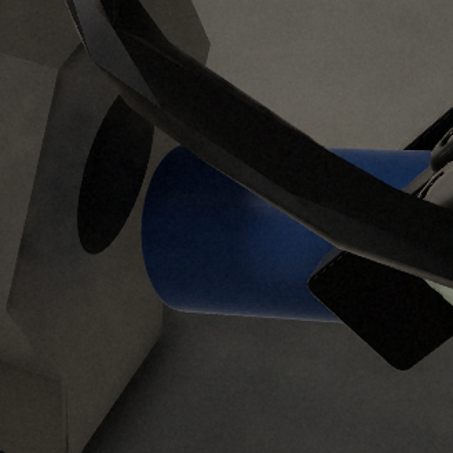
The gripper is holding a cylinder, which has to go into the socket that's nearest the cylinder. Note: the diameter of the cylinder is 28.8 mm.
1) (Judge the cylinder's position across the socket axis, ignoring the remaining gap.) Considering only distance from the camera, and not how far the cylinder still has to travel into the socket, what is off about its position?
It is too far from the camera

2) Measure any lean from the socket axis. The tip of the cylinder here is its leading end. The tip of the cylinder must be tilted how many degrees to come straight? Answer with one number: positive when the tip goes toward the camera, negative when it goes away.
+13.4°

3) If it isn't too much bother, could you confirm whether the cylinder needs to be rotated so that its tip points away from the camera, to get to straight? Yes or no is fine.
No
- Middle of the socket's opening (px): x=116, y=168
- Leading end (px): x=182, y=226
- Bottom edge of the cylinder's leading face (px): x=172, y=310
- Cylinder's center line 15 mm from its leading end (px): x=258, y=230
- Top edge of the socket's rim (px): x=142, y=82
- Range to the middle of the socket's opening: 47.5 cm
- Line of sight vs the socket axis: 70.5°
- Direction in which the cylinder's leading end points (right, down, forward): [-0.85, -0.02, 0.52]
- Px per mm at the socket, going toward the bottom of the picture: 5.8
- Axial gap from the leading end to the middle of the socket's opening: 13.4 mm
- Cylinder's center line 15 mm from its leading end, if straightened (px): x=262, y=251
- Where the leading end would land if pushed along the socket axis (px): x=111, y=205
